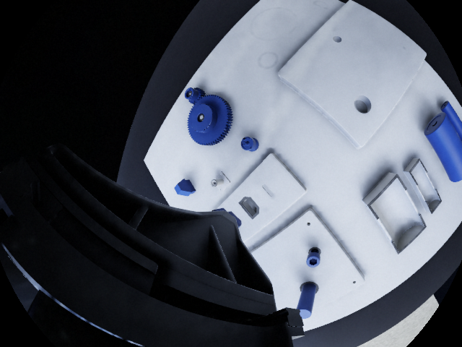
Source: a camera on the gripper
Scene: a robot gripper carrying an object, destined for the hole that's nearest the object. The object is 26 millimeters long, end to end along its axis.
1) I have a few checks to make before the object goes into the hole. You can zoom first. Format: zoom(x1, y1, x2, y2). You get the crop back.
zoom(180, 160, 280, 260)
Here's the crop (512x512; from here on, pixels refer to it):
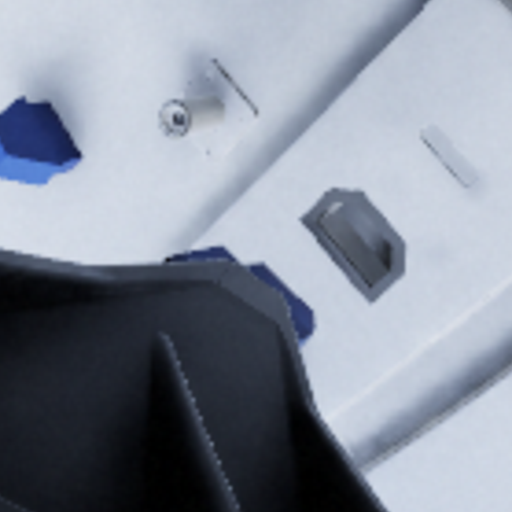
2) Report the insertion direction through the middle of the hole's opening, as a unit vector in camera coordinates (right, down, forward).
[0.49, -0.07, 0.87]
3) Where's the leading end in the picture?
(275, 303)
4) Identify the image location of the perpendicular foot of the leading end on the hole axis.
(273, 290)
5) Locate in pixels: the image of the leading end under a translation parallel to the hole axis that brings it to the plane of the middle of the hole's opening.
(358, 251)
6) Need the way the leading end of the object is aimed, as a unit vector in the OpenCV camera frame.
[0.47, 0.06, 0.88]
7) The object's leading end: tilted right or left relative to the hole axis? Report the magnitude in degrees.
left, 1°
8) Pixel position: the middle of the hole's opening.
(357, 240)
